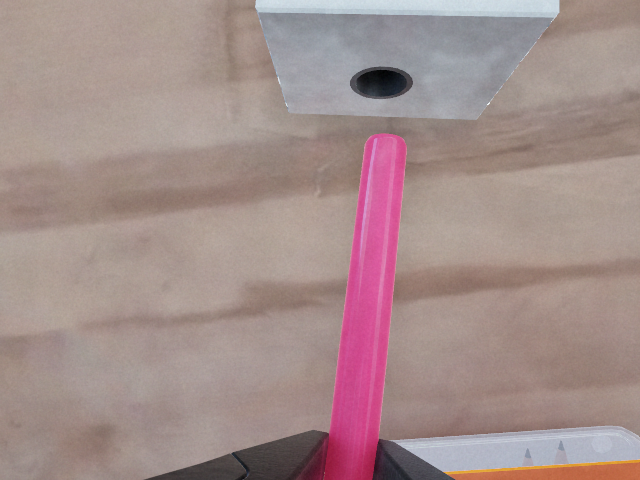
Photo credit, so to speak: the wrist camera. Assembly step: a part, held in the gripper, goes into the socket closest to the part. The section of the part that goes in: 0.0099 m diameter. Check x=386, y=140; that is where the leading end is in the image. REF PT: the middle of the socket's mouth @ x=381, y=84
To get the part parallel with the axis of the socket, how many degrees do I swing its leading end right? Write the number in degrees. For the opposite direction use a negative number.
-3.4
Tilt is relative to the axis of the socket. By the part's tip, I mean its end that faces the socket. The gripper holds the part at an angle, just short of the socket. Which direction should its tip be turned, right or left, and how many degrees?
Left, 3.4 degrees
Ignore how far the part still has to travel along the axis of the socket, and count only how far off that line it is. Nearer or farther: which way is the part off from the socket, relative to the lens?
Nearer
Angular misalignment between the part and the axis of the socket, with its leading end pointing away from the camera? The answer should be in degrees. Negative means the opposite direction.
-1.0
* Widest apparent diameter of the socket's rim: 52 px
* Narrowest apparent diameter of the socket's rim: 27 px
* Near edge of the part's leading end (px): x=386, y=132
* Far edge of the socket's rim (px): x=380, y=96
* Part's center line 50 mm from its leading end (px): x=361, y=364
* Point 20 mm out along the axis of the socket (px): x=376, y=166
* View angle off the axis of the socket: 61.0 degrees
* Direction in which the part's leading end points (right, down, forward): [0.12, -0.99, 0.10]
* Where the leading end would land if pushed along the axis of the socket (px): x=389, y=82
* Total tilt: 3.5 degrees
